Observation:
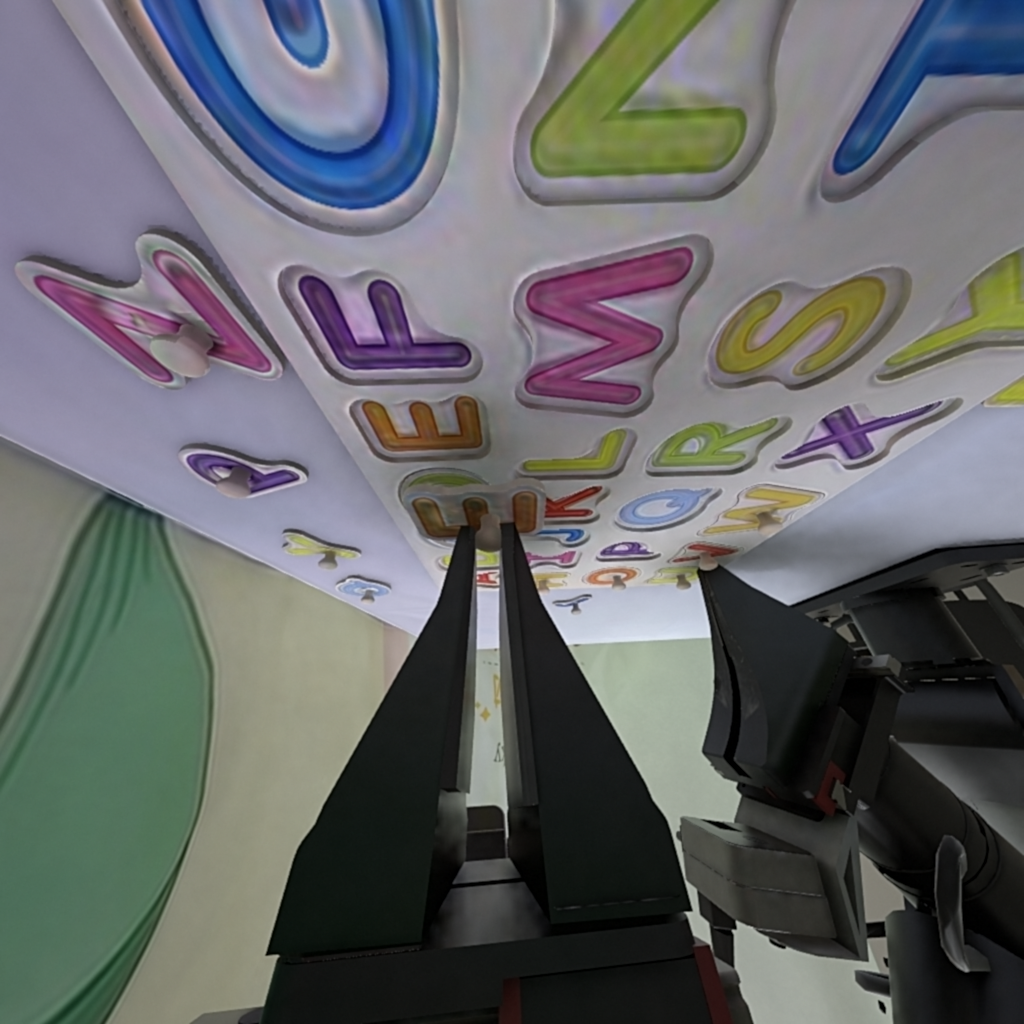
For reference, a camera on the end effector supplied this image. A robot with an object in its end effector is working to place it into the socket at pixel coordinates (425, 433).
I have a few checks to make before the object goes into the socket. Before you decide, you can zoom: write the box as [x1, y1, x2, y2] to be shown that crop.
[200, 290, 600, 690]
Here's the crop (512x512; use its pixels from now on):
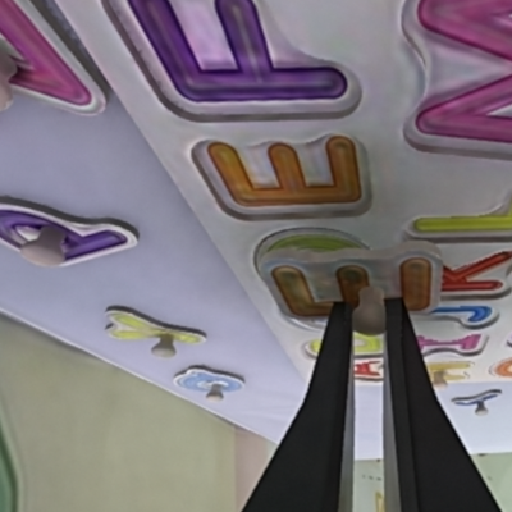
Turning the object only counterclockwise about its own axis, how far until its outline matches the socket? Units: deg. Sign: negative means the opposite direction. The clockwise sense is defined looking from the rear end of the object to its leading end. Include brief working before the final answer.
Across its leading end, its midline runs from (272, 284) to (440, 275)
Matched to the socket, that would run from (272, 284) to (440, 275)
So it's rolled about 0°
=> 0
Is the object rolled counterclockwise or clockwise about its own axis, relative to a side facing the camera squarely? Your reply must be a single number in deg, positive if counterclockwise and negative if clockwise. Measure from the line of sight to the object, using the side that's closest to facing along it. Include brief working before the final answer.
Across its leading end, its midline runs from (272, 284) to (440, 275)
Square to the camera, that would run from (269, 277) to (439, 282)
So it's rolled about 8° counterclockwise
=> 8
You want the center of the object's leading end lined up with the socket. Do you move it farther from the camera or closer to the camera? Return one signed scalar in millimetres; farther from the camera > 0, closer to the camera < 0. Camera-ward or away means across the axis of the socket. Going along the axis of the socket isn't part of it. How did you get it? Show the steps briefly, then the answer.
Leading end at (356, 280), socket at (288, 183)
Gap along the axis ≈ 27.2 mm
Pushed straight in, it lands at (357, 202)
Its miss has a component of 10.7 px farther from the camera
Scale that way ≈ 2.39 px/mm
Offset = 10.7 / 2.39 = 4.5 mm
=> -4.5
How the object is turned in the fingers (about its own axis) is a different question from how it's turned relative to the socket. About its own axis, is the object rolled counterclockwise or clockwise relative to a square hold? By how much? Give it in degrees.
7° counterclockwise
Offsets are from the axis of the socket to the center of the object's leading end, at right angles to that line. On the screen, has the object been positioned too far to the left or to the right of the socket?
It has been positioned too far to the right.
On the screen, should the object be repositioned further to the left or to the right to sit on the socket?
It should be repositioned further to the left.
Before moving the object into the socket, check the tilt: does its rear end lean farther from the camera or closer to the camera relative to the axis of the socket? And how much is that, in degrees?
3° closer
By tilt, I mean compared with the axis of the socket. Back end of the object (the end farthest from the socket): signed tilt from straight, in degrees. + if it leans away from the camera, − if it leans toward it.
-3°
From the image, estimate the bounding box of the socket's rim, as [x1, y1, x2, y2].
[192, 133, 372, 221]
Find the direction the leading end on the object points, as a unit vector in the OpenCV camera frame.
[-0.04, -0.83, 0.55]
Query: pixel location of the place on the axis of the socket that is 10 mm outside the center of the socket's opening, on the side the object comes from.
(285, 210)
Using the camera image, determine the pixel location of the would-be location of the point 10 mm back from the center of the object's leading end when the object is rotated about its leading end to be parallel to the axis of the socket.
(355, 314)
